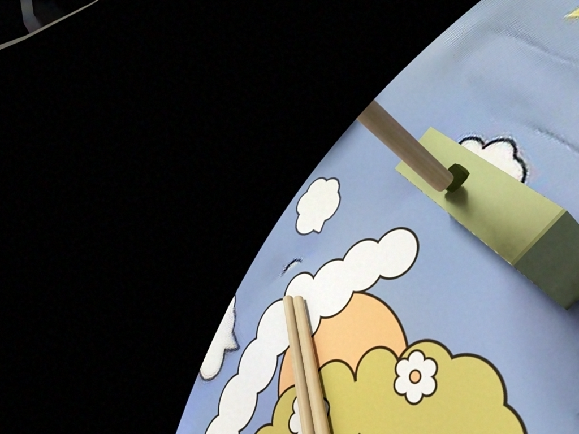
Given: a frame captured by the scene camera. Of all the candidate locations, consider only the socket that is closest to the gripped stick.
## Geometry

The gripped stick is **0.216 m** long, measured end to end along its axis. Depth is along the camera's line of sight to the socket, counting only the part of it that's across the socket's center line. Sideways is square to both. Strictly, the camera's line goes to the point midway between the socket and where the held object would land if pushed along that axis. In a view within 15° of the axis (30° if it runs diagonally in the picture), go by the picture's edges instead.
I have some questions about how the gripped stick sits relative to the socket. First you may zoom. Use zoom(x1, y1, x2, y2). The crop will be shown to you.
zoom(390, 150, 500, 260)
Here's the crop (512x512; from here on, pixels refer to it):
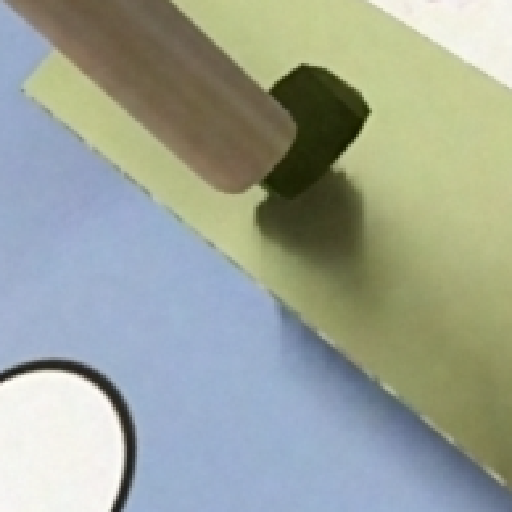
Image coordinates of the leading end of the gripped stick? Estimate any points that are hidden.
(249, 150)
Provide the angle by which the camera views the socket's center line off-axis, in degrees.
43
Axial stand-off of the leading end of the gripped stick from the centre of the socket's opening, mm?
5.8 mm
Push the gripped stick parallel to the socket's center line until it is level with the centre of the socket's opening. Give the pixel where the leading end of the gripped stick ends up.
(297, 193)
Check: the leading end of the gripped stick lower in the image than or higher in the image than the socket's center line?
lower
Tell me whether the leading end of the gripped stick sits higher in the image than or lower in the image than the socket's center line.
lower
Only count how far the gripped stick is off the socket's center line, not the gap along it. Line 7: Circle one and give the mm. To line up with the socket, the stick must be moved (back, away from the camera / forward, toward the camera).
Back, away from the camera, 3.8 mm
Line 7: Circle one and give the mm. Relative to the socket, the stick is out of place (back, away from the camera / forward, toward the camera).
Forward, toward the camera, 3.8 mm
